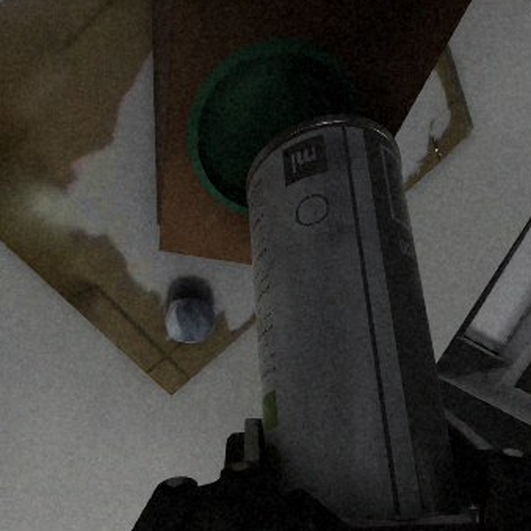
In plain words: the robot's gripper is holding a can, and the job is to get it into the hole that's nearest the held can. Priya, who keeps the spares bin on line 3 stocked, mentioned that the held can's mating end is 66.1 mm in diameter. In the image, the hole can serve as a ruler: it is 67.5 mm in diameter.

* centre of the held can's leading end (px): [320, 185]
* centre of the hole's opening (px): [274, 145]
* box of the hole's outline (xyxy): [197, 51, 353, 211]
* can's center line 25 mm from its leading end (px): [326, 235]
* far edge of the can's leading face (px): [324, 233]
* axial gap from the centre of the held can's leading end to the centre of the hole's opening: 16.7 mm
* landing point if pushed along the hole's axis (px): [316, 160]
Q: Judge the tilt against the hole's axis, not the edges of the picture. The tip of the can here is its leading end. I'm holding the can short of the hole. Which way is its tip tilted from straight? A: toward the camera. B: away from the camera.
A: A
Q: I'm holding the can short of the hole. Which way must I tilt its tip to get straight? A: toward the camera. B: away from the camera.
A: B
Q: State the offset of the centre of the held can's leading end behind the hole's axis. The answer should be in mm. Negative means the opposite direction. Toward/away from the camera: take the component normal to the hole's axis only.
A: 11.9
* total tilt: 10°
